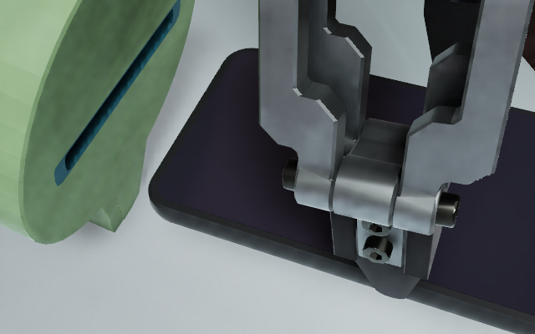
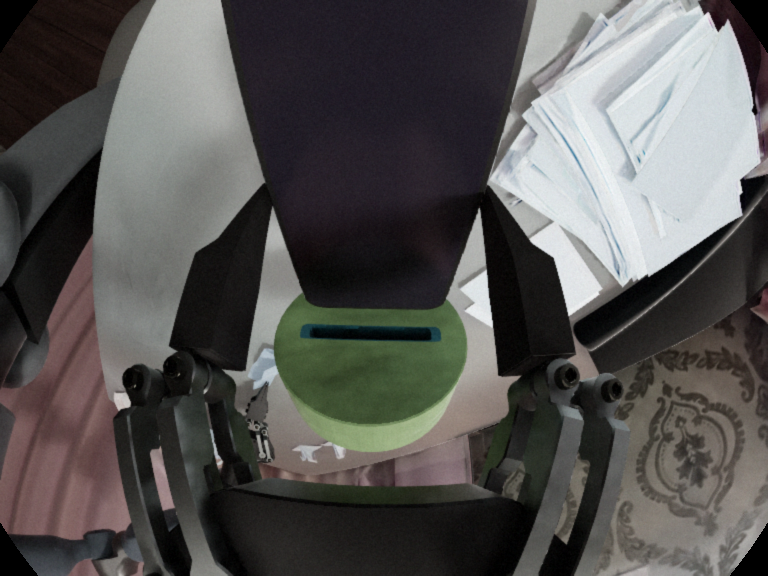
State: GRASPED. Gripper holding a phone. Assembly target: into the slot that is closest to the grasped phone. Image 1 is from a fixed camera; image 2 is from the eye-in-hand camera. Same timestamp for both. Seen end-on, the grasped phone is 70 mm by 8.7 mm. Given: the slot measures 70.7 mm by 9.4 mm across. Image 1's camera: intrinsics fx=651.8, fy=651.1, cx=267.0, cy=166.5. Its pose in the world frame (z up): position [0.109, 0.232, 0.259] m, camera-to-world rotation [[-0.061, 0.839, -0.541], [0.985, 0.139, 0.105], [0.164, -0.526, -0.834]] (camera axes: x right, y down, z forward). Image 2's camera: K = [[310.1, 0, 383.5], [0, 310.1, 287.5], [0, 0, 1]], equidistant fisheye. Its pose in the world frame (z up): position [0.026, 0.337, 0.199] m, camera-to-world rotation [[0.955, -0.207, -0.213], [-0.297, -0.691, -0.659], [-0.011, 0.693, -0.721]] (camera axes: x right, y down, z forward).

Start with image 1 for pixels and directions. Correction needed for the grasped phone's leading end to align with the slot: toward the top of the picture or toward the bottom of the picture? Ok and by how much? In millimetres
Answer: 2 mm up
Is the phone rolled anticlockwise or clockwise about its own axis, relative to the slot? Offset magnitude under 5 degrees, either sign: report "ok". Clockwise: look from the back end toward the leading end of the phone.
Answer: ok
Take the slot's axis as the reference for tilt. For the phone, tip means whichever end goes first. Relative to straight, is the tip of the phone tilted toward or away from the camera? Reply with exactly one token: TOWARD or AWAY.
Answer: AWAY
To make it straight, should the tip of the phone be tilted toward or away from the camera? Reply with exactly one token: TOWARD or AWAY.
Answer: TOWARD
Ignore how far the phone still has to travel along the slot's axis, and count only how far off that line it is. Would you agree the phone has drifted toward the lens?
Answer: Yes
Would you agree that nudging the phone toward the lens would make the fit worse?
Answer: Yes
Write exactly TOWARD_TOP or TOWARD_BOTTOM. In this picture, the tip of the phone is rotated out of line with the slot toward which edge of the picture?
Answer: TOWARD_BOTTOM
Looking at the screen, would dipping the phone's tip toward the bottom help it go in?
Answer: No
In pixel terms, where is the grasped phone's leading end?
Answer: [190, 121]
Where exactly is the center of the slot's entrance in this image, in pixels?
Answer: [124, 84]
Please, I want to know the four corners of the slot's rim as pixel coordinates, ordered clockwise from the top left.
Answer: [173, 6], [172, 25], [67, 174], [64, 157]
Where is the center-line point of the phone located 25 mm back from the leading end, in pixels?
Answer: [263, 141]
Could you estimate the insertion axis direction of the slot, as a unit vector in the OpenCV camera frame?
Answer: [-0.92, -0.40, 0.07]
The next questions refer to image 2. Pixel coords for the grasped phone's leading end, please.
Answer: [375, 303]
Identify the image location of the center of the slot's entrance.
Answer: [370, 333]
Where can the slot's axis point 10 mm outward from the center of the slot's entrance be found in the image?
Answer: [369, 322]
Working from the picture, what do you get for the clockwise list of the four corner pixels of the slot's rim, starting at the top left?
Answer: [311, 324], [430, 327], [432, 340], [308, 337]
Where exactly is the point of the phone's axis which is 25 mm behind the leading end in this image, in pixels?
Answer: [375, 275]
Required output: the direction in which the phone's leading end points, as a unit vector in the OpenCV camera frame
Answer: [-0.02, 0.53, 0.85]
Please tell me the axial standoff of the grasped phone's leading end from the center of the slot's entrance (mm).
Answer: 25
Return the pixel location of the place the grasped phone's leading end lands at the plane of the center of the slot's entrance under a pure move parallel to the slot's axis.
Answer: [375, 333]
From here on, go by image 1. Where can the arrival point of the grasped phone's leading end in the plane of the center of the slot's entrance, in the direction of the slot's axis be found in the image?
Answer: [119, 90]
